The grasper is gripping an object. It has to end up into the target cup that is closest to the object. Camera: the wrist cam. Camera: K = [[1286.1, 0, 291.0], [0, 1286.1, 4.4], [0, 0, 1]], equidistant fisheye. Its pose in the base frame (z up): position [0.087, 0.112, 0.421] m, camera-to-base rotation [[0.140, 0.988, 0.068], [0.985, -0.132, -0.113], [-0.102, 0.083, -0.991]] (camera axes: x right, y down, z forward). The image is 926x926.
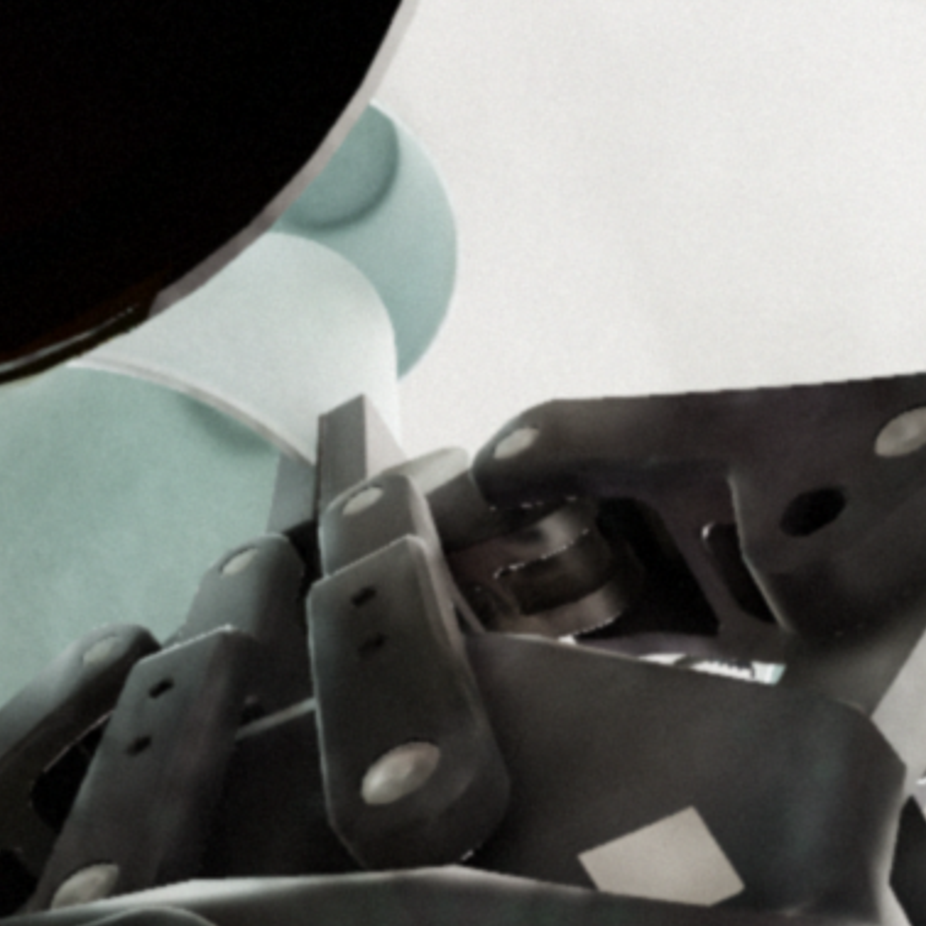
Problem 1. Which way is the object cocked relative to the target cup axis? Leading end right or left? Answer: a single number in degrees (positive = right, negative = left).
5

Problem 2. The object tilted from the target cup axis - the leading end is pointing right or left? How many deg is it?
Right, 5°

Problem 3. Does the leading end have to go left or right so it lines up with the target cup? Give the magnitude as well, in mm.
Left, 8 mm

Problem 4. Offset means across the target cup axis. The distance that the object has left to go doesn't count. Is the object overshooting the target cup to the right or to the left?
right

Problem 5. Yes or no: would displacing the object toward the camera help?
Yes

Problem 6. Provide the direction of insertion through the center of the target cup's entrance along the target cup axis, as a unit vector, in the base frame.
[0.00, 0.00, -1.00]

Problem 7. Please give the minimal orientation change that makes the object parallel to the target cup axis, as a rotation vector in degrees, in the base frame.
[-5, 1, 0]

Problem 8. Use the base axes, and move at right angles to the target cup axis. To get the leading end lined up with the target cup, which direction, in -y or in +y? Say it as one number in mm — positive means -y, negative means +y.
-1

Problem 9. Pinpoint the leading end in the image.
(276, 345)

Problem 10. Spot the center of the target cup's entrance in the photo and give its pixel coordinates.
(273, 254)

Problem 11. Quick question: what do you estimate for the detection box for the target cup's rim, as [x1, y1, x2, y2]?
[96, 74, 454, 419]

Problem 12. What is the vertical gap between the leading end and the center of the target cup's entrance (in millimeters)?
8 mm

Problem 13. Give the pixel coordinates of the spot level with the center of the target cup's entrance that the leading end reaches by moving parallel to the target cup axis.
(280, 334)

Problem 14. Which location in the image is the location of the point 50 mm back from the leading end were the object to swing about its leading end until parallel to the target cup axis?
(247, 430)

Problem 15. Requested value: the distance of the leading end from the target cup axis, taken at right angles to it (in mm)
20 mm
